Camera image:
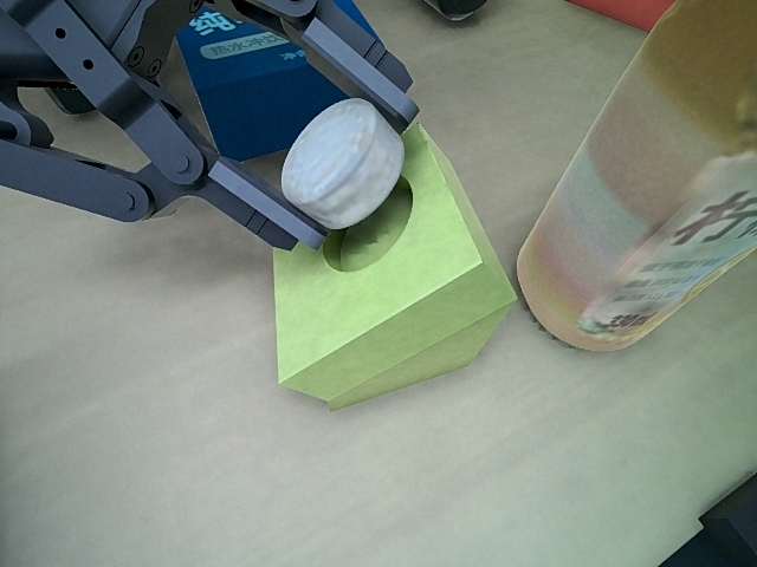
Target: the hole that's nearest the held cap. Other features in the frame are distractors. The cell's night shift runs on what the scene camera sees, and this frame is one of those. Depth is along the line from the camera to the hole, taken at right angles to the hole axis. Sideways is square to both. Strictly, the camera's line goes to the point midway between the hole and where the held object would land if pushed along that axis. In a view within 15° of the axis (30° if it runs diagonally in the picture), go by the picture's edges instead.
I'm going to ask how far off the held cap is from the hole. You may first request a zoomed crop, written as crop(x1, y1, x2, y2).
crop(280, 90, 540, 350)
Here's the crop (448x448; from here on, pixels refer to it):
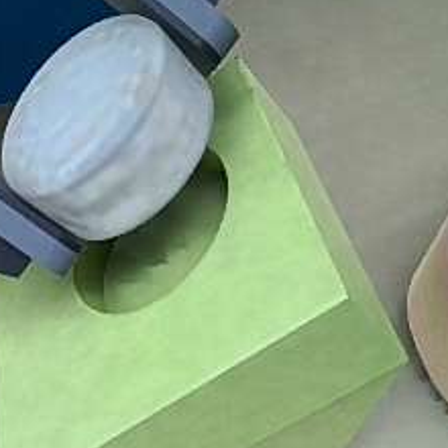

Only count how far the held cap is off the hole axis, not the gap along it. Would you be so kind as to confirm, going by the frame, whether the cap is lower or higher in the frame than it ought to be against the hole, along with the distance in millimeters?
Higher, 9 mm

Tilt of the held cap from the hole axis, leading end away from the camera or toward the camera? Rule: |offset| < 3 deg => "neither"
neither
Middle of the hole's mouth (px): (145, 225)
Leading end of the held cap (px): (132, 154)
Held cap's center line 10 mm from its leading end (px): (98, 122)
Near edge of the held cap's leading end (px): (180, 193)
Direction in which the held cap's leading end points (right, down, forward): [0.59, 0.42, 0.69]
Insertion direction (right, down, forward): [0.60, 0.42, 0.68]
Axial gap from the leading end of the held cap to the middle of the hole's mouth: 12 mm
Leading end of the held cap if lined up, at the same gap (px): (107, 193)
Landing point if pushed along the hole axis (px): (168, 187)
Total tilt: 0.5 deg
